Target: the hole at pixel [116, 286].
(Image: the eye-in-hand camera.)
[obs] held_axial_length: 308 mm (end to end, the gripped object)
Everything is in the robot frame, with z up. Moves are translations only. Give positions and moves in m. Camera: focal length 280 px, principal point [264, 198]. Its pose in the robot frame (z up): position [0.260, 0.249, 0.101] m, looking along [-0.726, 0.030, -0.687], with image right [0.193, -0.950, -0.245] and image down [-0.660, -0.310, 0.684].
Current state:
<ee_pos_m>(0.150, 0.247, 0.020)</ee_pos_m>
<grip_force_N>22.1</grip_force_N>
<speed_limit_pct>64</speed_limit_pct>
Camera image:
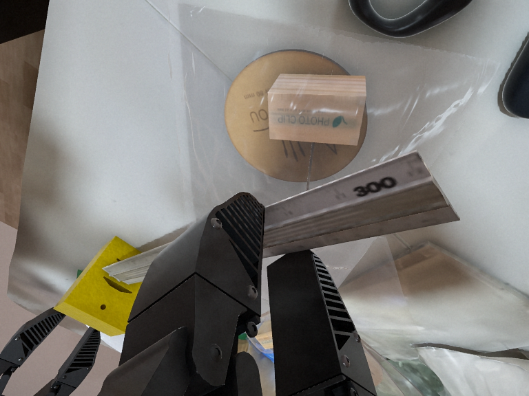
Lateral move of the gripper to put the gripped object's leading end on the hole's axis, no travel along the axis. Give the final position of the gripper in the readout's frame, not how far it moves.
(0.146, 0.241, 0.026)
